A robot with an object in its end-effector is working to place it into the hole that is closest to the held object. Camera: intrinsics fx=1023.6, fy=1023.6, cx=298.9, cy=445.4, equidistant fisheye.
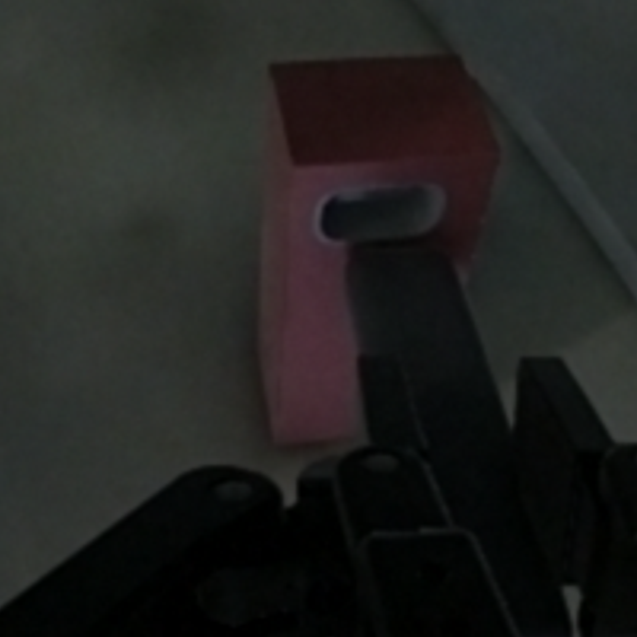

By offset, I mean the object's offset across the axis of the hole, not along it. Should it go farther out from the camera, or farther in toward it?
Farther in toward the camera, 14.1 mm.

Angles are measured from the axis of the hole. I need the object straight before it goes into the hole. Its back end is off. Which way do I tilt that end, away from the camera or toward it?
Away from the camera.
